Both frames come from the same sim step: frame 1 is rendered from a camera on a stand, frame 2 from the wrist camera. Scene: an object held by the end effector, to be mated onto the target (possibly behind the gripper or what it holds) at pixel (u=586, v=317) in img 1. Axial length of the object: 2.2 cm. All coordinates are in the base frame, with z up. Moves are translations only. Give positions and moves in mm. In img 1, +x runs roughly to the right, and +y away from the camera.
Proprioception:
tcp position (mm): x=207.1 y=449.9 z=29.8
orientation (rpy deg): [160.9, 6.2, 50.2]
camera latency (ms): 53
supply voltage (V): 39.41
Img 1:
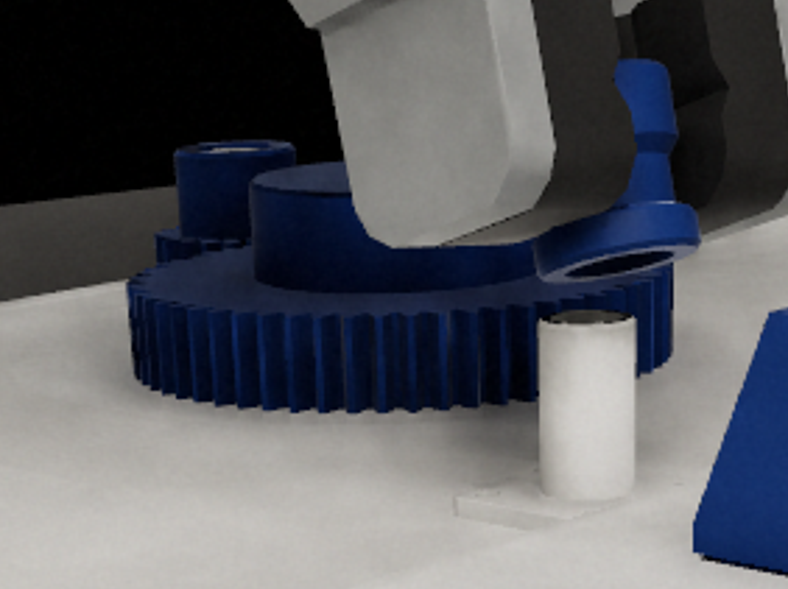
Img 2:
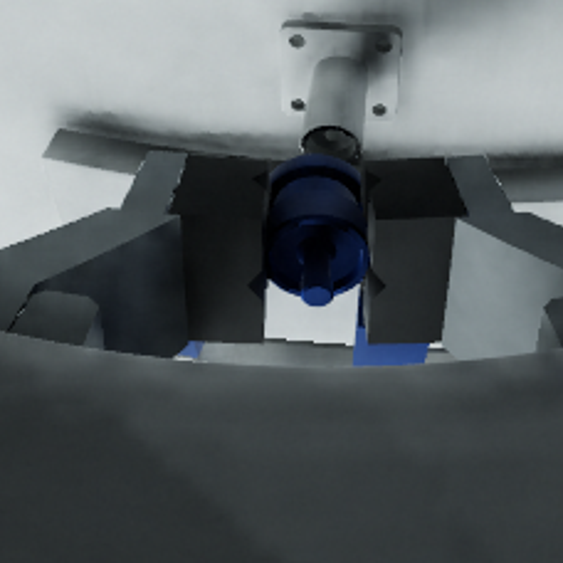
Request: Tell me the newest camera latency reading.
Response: 53 ms
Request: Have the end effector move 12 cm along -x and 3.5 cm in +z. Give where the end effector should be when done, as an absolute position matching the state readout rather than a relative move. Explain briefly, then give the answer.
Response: Now at x=207.1 y=449.9 z=29.8
Move by x=-120.0 y=0.0 z=35.0
x: 207.1 - 120.0 = 87.1
y: 449.9 + 0.0 = 449.9
z: 29.8 + 35.0 = 64.8
Answer: x=87.1 y=449.9 z=64.8
